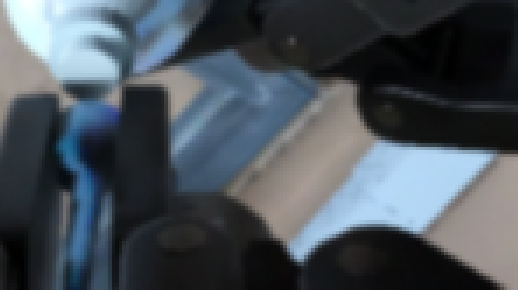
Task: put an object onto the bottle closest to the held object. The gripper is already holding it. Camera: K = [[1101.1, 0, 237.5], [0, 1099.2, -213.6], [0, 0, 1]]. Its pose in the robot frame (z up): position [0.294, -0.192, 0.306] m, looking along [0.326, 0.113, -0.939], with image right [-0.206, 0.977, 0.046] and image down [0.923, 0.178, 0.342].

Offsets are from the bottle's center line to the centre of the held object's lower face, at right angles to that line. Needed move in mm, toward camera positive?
9 mm
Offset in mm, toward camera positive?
-9 mm
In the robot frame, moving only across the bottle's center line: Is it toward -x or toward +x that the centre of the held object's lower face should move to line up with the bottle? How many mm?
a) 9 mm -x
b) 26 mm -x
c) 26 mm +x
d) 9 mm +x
a
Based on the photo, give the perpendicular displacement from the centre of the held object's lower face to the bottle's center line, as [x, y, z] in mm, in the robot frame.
[-8.9, -2.1, 0.0]
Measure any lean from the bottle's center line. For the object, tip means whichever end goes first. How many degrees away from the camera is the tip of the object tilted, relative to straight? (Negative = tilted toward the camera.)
4°
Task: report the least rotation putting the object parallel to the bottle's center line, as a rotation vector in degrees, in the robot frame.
[-1, 4, 0]
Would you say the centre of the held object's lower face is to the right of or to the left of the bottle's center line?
right
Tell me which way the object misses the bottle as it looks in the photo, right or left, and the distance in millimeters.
Right, 2 millimeters
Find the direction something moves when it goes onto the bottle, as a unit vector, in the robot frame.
[0.00, 0.00, -1.00]
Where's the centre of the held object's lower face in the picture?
[91, 140]
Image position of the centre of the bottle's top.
[88, 75]
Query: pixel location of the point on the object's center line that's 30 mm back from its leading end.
[72, 285]
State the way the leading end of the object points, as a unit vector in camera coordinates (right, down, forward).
[-0.05, -0.27, 0.96]
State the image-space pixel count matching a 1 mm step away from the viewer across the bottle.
5.9
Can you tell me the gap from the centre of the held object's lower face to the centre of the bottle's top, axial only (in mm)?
3 mm
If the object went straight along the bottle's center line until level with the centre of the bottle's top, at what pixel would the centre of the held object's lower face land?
[93, 128]
